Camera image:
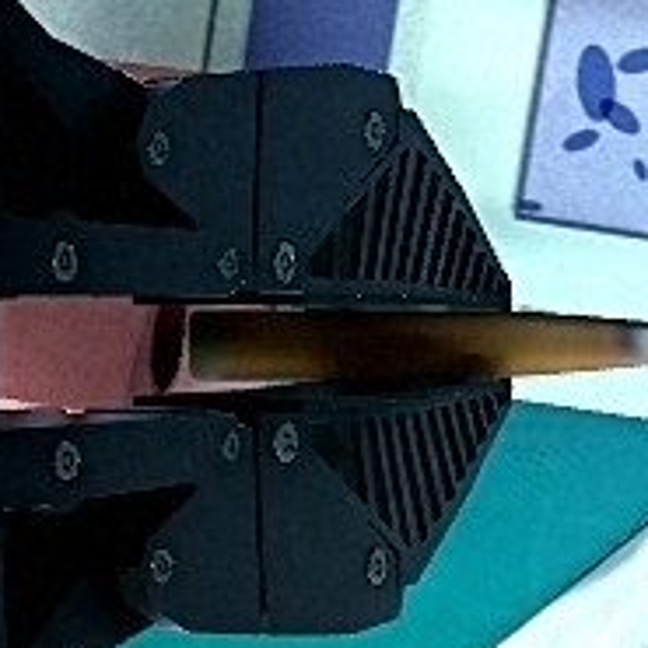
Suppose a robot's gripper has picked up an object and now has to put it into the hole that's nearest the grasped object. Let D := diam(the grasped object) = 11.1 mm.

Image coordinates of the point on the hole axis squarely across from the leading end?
(189, 341)

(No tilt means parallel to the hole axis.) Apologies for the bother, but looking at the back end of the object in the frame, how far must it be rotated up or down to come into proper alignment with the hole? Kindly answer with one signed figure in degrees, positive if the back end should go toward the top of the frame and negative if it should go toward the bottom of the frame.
-8°

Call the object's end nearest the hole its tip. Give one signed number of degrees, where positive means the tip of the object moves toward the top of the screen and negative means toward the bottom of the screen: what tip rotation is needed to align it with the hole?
8

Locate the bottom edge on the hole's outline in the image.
(162, 392)

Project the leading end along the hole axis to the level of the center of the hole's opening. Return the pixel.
(169, 342)

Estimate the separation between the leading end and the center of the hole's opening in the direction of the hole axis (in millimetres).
3 mm

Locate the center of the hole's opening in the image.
(169, 338)

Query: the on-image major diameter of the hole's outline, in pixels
107 px

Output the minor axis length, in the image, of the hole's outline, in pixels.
30 px

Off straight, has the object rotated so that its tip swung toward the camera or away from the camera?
Toward the camera

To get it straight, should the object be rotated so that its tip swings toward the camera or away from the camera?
Away from the camera

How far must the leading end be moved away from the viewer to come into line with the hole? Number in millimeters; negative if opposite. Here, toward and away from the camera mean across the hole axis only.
0

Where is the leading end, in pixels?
(188, 345)

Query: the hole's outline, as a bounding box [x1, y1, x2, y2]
[152, 285, 185, 391]
